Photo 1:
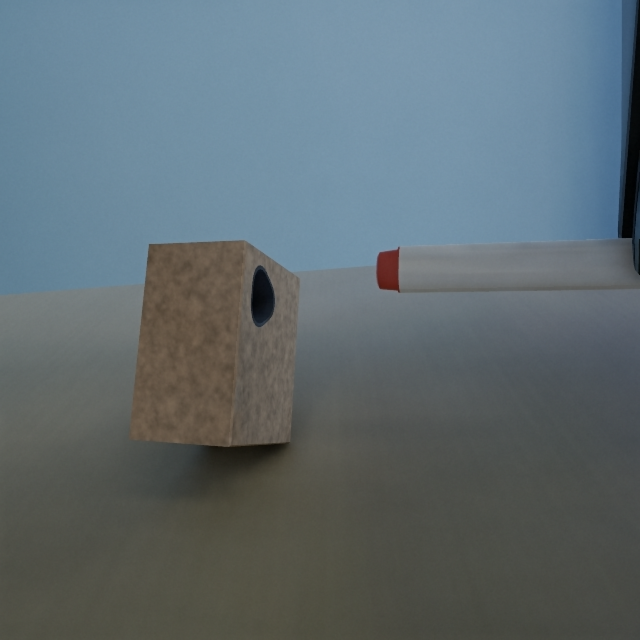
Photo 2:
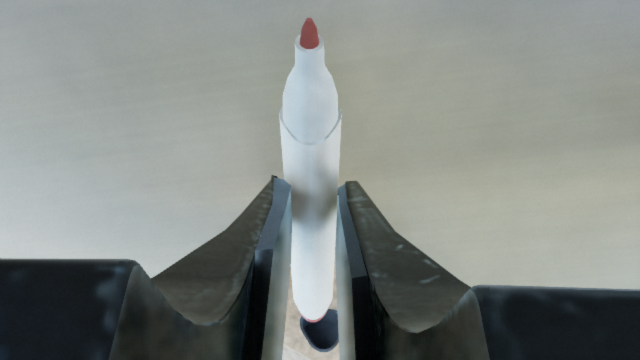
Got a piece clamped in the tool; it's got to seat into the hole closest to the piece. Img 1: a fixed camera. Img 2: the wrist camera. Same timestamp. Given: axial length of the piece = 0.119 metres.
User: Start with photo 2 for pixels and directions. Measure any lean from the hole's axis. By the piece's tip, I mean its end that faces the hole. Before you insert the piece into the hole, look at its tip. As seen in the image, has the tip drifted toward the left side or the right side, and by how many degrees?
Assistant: The right side, 3.1 degrees

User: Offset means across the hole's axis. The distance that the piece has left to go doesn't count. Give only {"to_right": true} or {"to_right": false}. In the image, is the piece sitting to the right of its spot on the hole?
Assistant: {"to_right": false}

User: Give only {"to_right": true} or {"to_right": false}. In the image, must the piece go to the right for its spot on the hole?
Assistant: {"to_right": true}

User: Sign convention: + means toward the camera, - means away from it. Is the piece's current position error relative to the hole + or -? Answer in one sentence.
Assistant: The error is +.

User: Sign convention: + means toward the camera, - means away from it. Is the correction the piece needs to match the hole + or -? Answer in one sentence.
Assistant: The correction is -.
